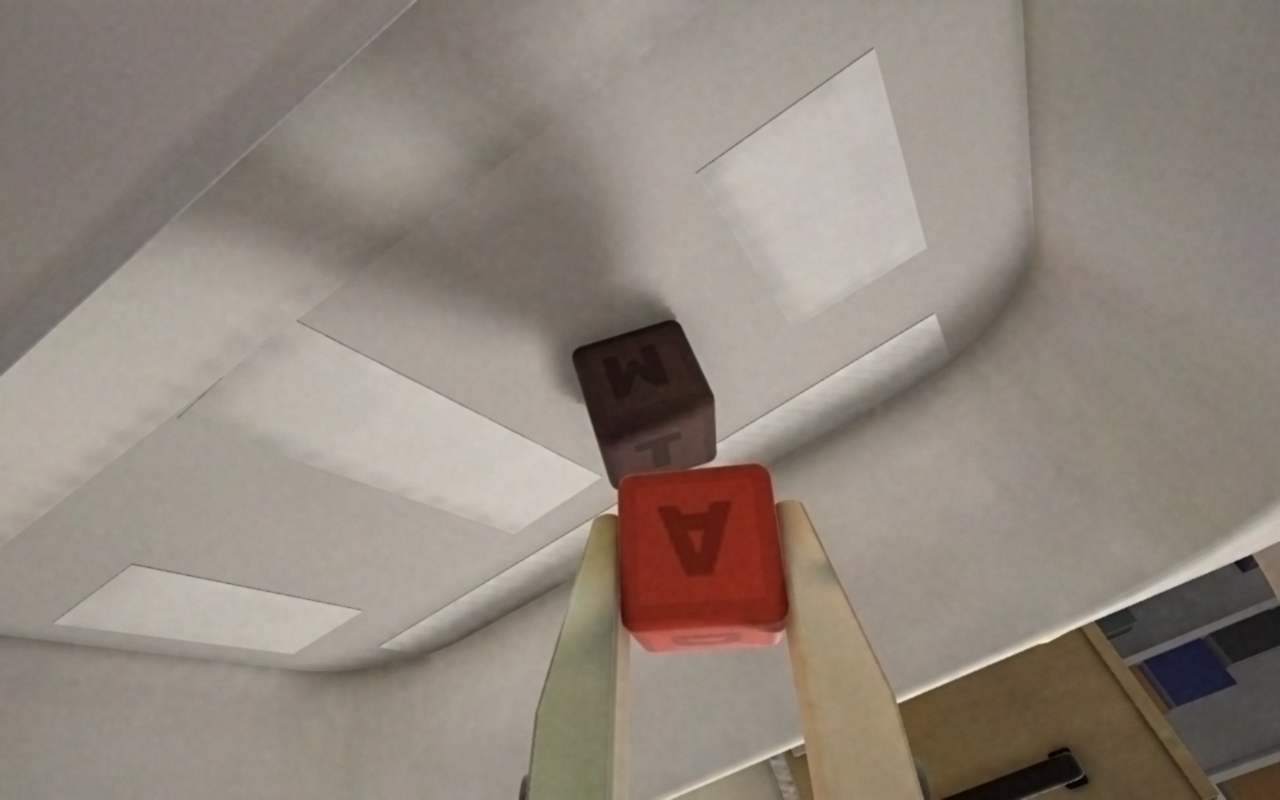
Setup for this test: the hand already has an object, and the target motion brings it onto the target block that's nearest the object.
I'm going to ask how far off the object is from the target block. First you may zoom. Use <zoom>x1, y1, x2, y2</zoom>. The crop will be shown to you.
<zoom>440, 260, 910, 730</zoom>
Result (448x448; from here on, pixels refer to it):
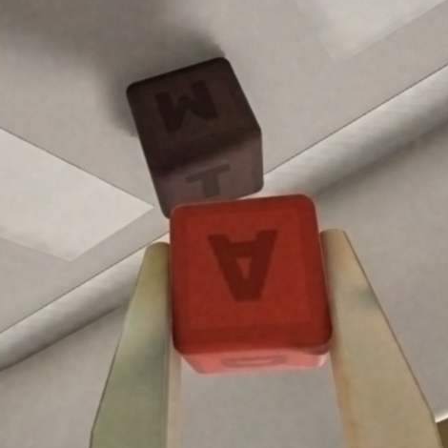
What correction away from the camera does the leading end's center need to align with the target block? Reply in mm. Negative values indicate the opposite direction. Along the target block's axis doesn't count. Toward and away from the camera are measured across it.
17
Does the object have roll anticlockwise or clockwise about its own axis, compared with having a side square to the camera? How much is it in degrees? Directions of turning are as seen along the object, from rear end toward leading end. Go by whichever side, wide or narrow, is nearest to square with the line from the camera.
anticlockwise, 2.3°
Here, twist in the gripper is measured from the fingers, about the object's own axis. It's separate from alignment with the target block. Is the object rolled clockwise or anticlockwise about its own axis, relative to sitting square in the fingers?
anticlockwise
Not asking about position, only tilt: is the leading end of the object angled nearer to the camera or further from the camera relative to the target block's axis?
nearer
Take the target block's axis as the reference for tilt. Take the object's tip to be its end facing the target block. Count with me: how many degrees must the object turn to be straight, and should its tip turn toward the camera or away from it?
5.6 degrees, away from the camera.
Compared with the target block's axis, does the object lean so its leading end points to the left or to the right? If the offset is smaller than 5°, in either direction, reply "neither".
right
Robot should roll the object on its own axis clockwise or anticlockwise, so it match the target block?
clockwise
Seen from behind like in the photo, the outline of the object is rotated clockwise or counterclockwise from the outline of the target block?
counterclockwise
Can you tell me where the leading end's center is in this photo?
[244, 220]
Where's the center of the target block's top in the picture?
[212, 182]
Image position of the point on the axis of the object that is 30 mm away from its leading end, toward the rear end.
[254, 342]
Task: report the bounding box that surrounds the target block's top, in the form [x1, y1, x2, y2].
[152, 134, 264, 224]
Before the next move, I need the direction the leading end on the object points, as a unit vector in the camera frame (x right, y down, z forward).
[-0.04, -0.87, 0.49]
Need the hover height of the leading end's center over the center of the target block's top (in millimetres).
25 mm
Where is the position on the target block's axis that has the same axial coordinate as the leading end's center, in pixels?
[239, 253]
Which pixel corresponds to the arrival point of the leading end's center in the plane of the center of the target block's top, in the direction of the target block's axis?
[214, 147]
